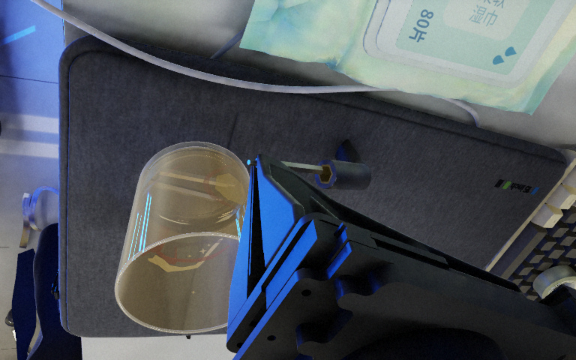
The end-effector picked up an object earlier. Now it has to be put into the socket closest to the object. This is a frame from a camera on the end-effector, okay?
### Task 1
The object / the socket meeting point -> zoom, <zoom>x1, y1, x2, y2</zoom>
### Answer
<zoom>240, 120, 340, 220</zoom>
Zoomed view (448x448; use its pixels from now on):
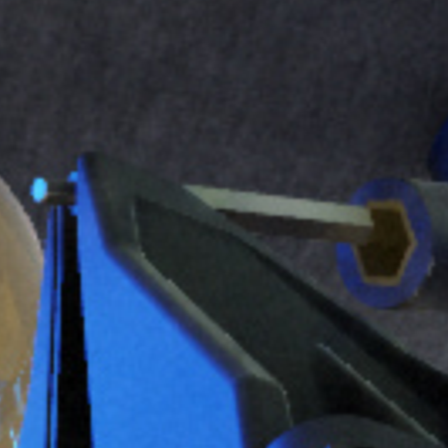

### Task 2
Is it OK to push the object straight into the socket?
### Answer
Not yet. Shift the object 1.8 mm down in the image and 1.5 mm closer to the camera. Then slide it straight in.
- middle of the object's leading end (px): (359, 226)
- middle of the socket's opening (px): (382, 242)
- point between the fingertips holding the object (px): (120, 197)
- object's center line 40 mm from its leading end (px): (109, 197)
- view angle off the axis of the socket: 43°
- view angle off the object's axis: 44°
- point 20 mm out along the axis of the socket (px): (269, 232)
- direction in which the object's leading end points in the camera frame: [0.76, 0.06, 0.65]
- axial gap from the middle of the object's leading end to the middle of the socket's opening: 3.0 mm
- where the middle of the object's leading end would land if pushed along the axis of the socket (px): (375, 227)
